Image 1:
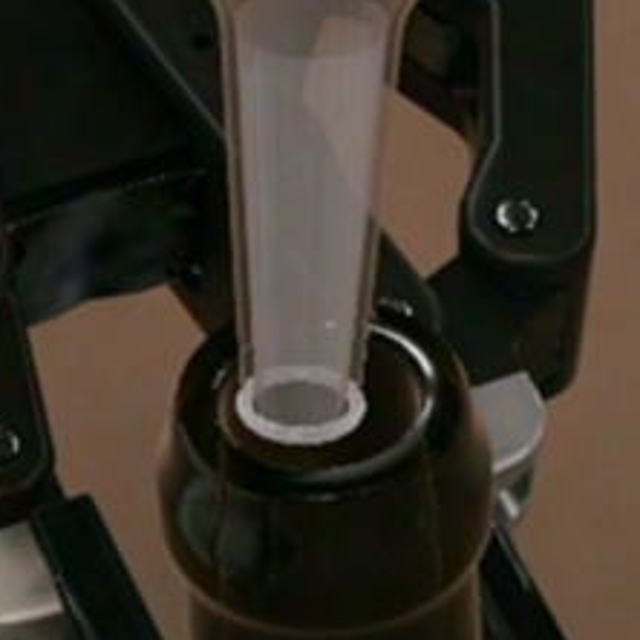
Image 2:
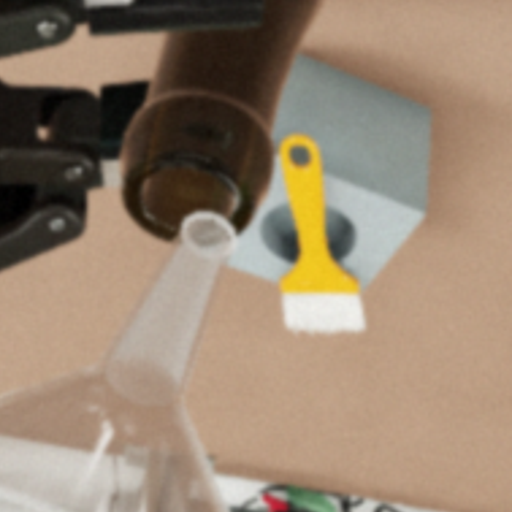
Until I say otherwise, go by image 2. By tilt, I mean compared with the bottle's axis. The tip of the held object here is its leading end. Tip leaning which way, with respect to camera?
Away from the camera.
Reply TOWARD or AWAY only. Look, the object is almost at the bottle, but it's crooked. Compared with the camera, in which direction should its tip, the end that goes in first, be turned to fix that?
TOWARD
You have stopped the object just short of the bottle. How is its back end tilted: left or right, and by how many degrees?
Left, 10°
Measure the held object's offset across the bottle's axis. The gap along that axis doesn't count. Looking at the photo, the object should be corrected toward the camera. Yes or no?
Yes
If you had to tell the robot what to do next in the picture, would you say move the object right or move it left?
I'd say move it left.
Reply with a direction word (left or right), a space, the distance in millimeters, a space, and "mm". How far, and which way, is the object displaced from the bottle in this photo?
right 6.1 mm
